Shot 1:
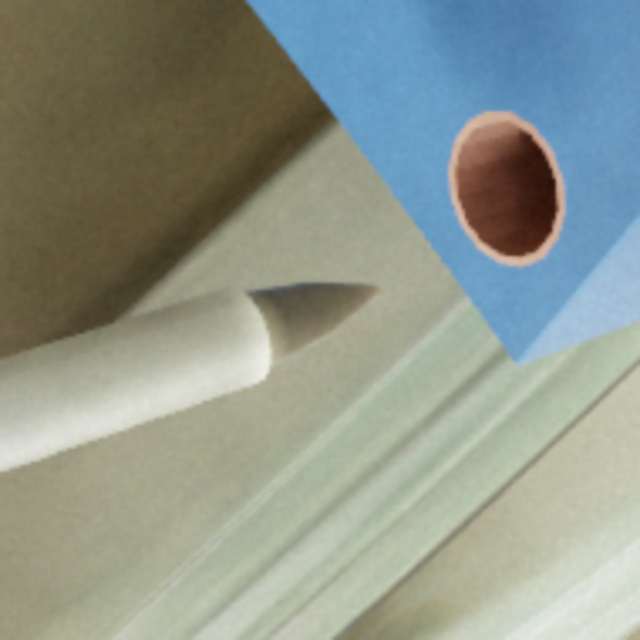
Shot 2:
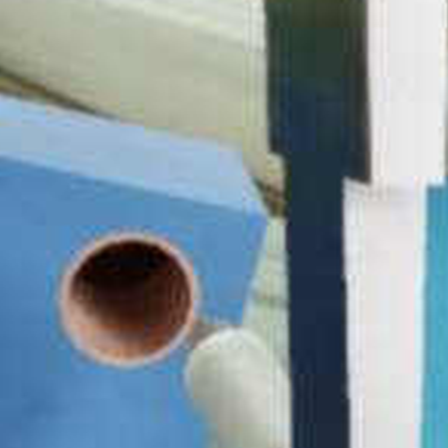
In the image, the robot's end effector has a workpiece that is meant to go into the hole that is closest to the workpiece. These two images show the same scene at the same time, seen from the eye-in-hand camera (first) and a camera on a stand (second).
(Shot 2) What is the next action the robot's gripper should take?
Swing the workpiece's rear end 5 degrees left and 6 degrees towards the camera, pivoting on its leading end. Shift the workpiece 7 mm left. Then slide it straight in.
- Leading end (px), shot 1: x=376, y=289
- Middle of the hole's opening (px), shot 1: x=505, y=189
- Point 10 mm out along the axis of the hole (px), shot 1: x=443, y=206
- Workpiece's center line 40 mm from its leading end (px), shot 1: x=38, y=403
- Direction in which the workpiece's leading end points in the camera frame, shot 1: [0.90, -0.30, 0.32]
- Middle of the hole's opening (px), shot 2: x=129, y=299
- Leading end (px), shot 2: x=198, y=320
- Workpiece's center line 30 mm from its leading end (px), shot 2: x=256, y=417
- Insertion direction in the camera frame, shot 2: [-0.24, -0.19, 0.95]
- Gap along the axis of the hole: 20 mm
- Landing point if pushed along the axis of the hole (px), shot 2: x=183, y=277
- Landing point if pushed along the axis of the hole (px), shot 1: x=502, y=251
